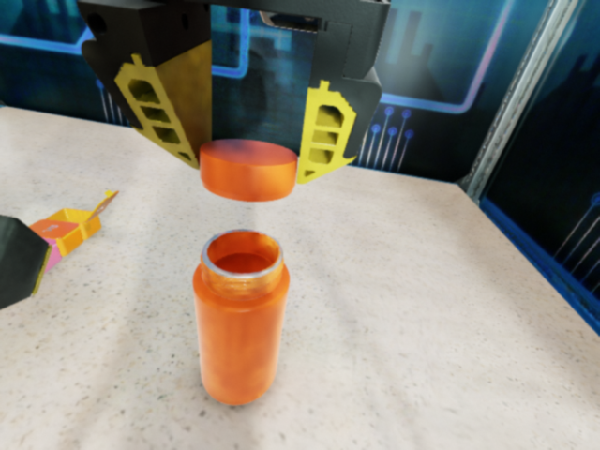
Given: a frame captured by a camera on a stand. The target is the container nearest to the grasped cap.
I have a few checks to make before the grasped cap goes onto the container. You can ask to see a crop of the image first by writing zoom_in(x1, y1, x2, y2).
zoom_in(110, 100, 340, 330)
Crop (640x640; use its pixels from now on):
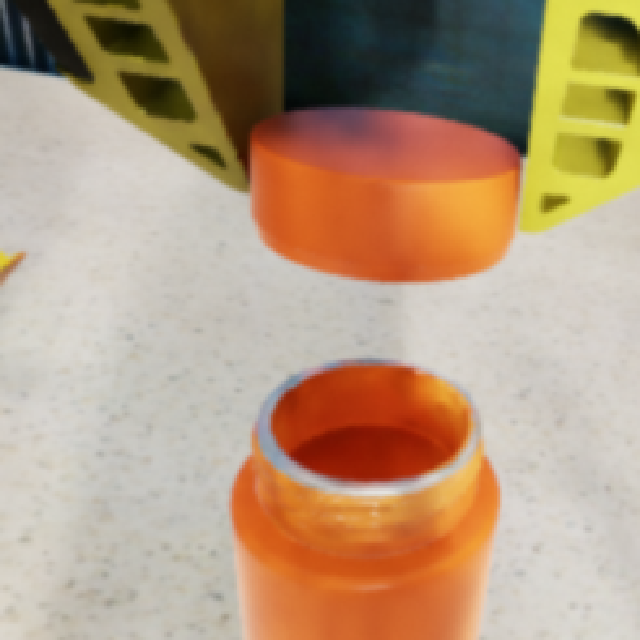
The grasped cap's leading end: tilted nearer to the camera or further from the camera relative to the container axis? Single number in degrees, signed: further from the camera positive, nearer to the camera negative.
-2
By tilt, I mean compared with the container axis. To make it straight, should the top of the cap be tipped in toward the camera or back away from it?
It should be tipped 2 degrees in toward the camera.
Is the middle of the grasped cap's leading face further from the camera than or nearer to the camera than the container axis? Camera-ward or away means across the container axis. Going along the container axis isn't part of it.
further
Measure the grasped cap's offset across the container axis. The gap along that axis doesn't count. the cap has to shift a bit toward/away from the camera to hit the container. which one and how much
toward, 27.8 mm
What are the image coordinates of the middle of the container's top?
(372, 416)
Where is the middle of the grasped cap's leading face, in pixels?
(386, 230)
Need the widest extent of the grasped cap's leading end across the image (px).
255
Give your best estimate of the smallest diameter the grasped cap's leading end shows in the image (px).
91
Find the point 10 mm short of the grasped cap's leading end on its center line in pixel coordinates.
(389, 182)
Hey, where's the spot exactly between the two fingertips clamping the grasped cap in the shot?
(394, 202)
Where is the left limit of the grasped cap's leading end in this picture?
(256, 220)
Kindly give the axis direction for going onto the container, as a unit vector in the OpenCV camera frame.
[-0.13, 0.85, 0.51]
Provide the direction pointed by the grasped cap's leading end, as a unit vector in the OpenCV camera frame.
[-0.14, 0.87, 0.48]
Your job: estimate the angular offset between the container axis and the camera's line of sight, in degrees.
53
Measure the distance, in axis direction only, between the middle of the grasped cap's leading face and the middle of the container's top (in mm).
25.5
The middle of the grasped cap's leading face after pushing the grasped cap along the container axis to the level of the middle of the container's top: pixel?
(382, 339)
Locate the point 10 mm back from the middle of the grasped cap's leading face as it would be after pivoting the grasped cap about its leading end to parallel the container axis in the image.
(388, 182)
